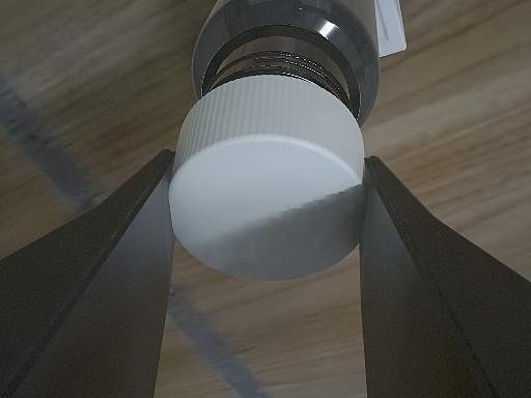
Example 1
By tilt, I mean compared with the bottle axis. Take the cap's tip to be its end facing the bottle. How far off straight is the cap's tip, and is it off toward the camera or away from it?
6°, toward the camera
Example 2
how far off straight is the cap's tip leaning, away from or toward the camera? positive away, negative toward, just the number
-6°
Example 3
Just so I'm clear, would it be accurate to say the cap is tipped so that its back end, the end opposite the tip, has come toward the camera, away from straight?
No
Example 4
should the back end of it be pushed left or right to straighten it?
left
